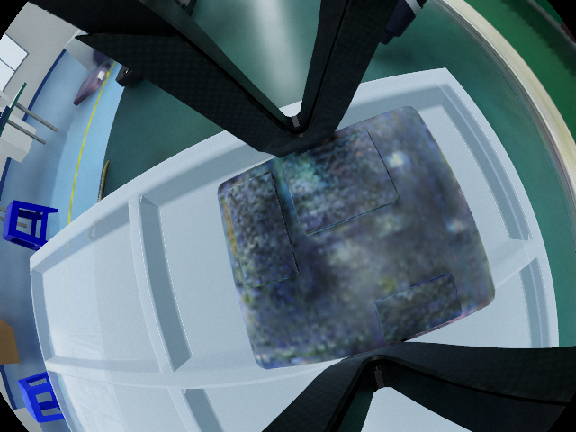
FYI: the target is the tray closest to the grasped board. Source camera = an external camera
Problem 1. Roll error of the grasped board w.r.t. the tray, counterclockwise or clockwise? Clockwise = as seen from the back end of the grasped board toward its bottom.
clockwise
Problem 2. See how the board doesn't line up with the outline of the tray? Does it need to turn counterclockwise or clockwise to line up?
counterclockwise
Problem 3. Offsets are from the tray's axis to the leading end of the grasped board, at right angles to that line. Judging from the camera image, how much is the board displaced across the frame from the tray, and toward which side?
1.7 mm toward the right
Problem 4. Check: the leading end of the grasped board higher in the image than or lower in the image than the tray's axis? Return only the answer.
lower
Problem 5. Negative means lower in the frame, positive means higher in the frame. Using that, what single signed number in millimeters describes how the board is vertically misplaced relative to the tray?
-11.6 mm
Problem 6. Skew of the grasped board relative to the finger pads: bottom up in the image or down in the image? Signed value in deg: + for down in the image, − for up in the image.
0
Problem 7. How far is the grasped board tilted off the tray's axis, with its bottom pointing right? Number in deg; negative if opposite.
10
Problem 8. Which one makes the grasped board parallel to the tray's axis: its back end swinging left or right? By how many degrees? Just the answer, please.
right, 10 degrees
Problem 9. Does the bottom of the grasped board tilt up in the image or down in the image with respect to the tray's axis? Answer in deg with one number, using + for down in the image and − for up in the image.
-1
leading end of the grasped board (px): [345, 238]
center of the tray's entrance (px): [334, 216]
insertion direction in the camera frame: [0.17, 0.24, 0.96]
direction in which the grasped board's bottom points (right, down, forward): [0.35, 0.21, 0.91]
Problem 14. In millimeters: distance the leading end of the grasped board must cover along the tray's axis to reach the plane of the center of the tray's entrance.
Hard to tell from nearly end-on: roughly 21 to 32 mm. A side view would settle it.
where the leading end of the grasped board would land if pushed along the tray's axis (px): [340, 248]
